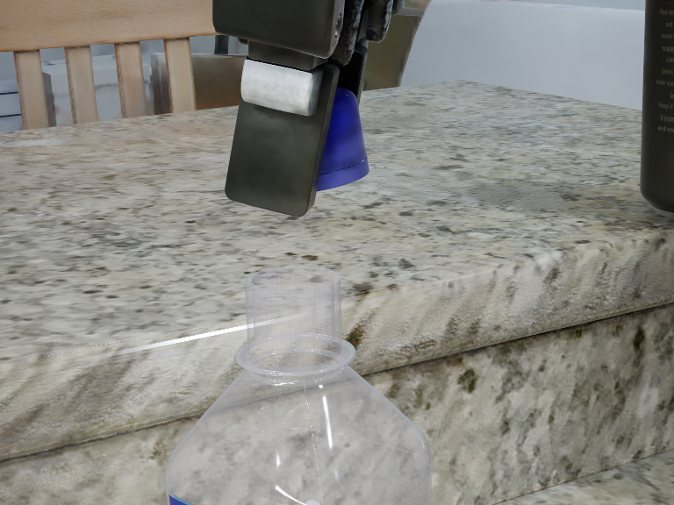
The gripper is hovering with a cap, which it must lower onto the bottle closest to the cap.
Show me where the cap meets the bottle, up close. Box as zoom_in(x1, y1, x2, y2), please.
zoom_in(210, 130, 420, 340)
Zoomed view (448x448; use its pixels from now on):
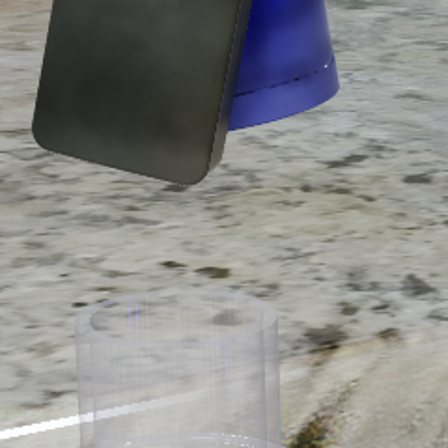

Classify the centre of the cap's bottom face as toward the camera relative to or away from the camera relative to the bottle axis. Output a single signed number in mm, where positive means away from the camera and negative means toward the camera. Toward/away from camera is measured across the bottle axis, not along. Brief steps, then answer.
Leading end at (213, 109), bottle at (176, 317)
Gap along the axis ≈ 26.2 mm
Pushed straight on, it lands at (220, 316)
Its miss has a component of 0.6 px toward the camera
Scale that way ≈ 2.26 px/mm
Offset = 0.6 / 2.26 = 0.3 mm
Final answer: -0.3

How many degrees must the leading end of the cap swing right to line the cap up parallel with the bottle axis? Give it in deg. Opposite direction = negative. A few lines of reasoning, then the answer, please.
Leading end at (213, 109)
10 mm back along its center line: (199, 29)
If it were straight, that would be at (210, 28)
The difference has a component of 11.0 px left
At about 8.29 px/mm, that's 11.0 / 8.29 = 1.3 mm
Its top leans asin(1.3 / 10) = 7° that way, so its leading end points right
Final answer: -7

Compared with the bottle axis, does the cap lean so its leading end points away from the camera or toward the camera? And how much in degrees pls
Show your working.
Leading end at (213, 109)
10 mm back along its center line: (199, 29)
If it were straight, that would be at (210, 28)
The difference has a component of 0.3 px away from the camera
At about 1.51 px/mm, that's 0.3 / 1.51 = 0.2 mm
Its top leans asin(0.2 / 10) = 1° that way, so its leading end points toward the camera
Final answer: 1° toward

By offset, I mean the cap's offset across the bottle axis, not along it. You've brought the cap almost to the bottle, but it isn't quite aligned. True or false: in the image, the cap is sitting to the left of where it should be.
False

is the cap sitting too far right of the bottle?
yes
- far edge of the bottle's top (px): (175, 289)
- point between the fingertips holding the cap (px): (167, 127)
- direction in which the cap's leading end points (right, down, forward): [0.16, 0.96, 0.24]
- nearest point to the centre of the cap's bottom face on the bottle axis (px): (168, 110)
